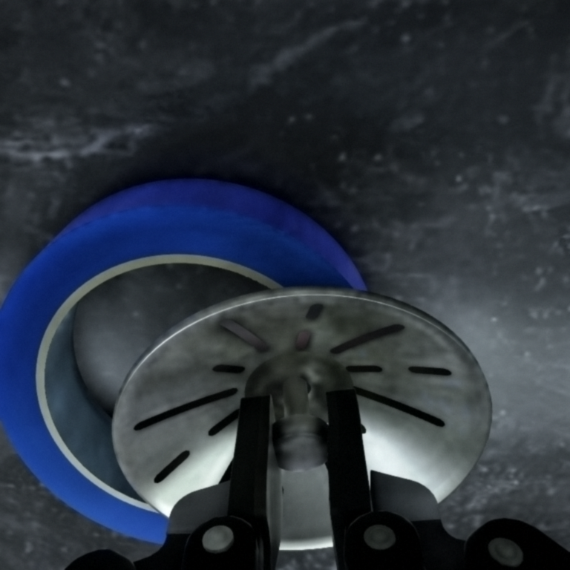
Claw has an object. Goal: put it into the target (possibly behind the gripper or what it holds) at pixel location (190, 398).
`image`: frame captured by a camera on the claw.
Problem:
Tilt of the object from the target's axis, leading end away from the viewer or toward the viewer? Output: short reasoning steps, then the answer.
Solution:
If it were straight, the object would be seen about 32° from end-on
It's seen about 45° from end-on
Its rear end leans 45 - 32 = 13° away from the viewer, so its leading end points toward the viewer
Final answer: Toward
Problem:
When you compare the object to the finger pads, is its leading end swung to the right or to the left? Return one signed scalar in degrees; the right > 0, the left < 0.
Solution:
-2
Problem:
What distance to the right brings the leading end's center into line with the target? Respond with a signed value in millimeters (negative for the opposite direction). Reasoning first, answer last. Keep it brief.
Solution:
Leading end at [299, 387], target at [190, 398]
Gap along the axis ≈ 6.3 mm
Pushed straight in, it lands at [299, 374]
Its miss has a component of 104.8 px to the right
Scale that way ≈ 3.85 px/mm
Offset = 104.8 / 3.85 = 27.2 mm
Final answer: -27.2
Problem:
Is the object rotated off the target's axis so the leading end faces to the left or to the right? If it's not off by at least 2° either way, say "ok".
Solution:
Left
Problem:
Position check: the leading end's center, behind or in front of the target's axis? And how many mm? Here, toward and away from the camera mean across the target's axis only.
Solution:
In front, 11.4 mm
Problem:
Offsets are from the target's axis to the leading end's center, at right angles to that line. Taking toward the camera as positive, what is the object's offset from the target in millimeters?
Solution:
11.4 mm
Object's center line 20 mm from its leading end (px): [304, 451]
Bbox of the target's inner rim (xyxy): [46, 262, 336, 512]
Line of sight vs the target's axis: 34°
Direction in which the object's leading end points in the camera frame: [-0.04, -0.58, 0.81]
